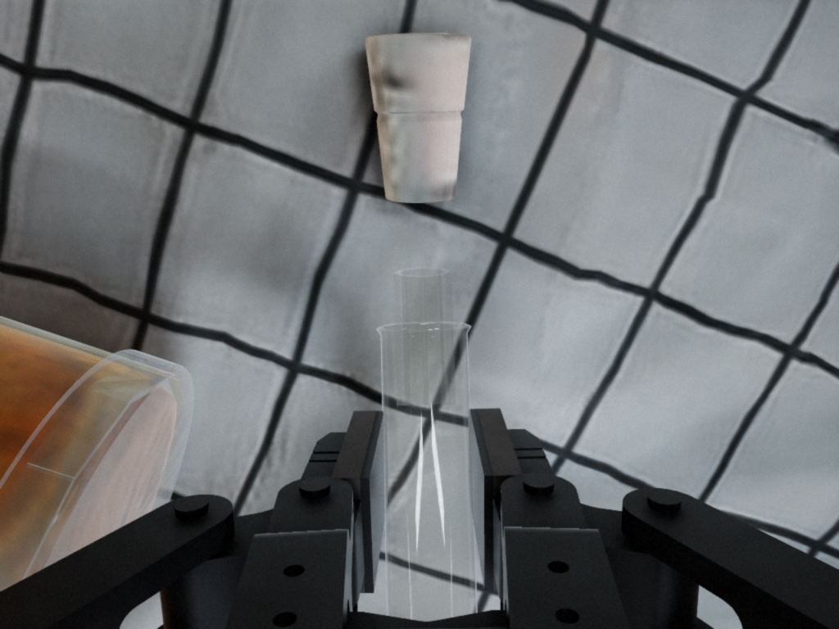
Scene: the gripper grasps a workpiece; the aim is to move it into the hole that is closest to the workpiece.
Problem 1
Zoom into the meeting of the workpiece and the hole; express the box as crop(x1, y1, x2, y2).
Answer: crop(260, 120, 680, 540)
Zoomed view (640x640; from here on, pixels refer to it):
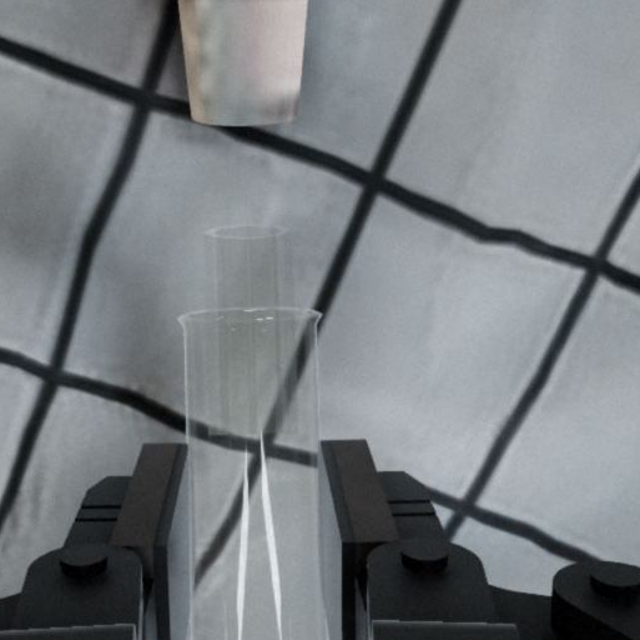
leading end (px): [247, 231]
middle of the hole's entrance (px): [244, 118]
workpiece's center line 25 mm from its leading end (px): [252, 403]
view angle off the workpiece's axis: 80°
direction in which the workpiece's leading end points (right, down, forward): [-0.03, -0.99, 0.11]
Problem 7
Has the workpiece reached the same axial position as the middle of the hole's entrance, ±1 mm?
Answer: no
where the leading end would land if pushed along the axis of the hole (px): [245, 116]
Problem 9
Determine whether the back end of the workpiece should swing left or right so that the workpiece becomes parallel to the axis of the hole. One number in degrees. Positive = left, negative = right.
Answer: 1
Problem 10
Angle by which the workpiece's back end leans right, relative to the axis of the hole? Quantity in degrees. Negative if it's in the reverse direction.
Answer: 1
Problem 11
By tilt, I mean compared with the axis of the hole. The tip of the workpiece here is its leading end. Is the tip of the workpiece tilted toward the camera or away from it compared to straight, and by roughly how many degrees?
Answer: Away from the camera, 24°
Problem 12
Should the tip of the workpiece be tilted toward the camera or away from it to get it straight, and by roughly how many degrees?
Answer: Toward the camera, 24°
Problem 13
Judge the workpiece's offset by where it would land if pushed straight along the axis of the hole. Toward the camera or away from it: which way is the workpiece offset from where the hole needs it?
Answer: Away
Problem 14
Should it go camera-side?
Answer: Yes.
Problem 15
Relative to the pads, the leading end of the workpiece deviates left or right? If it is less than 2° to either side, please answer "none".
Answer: none
